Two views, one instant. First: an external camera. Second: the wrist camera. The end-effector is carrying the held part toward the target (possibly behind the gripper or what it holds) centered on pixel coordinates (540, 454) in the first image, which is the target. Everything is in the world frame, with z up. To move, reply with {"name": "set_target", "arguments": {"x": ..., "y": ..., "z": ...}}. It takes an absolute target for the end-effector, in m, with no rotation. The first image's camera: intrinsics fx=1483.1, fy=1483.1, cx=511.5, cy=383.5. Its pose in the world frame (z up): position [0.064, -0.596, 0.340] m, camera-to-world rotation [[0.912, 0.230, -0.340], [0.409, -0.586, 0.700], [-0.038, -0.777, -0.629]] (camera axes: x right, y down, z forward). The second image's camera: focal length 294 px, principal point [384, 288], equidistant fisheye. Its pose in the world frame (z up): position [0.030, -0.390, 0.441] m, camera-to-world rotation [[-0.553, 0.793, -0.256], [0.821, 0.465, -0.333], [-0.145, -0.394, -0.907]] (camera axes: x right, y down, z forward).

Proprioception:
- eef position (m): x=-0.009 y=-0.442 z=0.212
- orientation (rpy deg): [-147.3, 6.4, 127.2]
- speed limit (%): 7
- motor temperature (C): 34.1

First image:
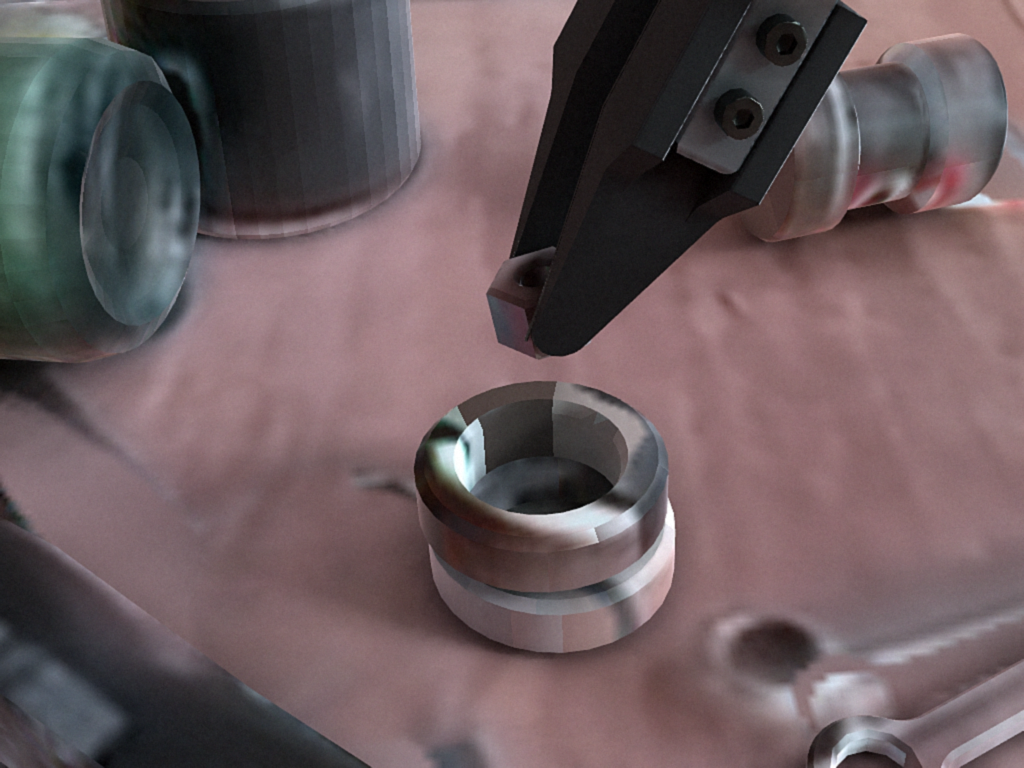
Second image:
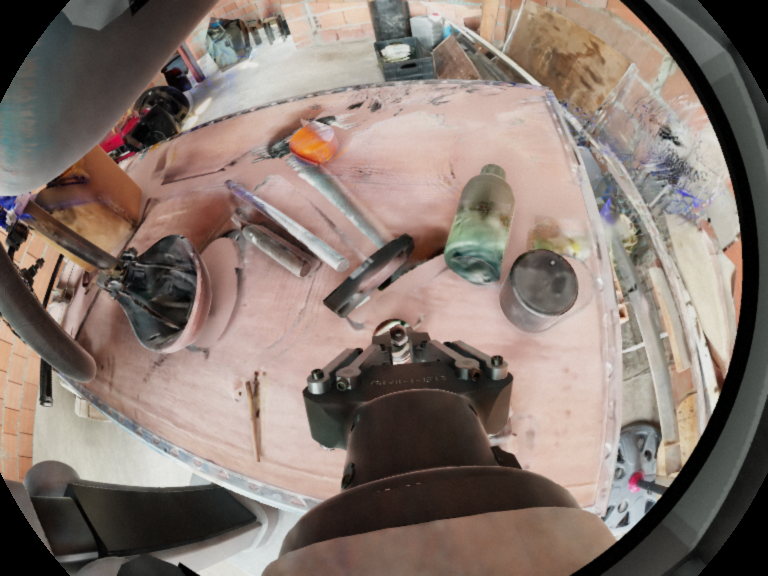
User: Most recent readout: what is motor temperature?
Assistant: 34.1 C

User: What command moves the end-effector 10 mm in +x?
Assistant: {"name": "set_target", "arguments": {"x": 0.001, "y": -0.442, "z": 0.212}}
